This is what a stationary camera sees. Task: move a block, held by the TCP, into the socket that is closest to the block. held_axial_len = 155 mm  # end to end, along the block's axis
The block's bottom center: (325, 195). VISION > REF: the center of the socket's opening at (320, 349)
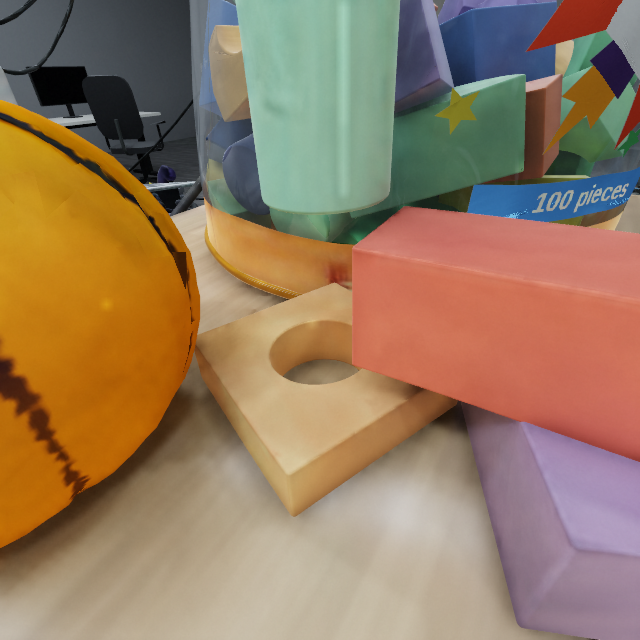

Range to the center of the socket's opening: 13.9 cm
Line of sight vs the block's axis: 75°
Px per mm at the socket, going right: 2.7
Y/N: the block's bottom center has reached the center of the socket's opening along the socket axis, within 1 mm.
No
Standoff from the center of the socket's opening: 56.1 mm
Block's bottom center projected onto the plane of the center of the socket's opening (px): (329, 347)
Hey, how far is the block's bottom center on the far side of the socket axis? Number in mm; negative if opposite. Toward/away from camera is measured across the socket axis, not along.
+1.0
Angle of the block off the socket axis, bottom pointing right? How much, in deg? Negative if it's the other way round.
+1
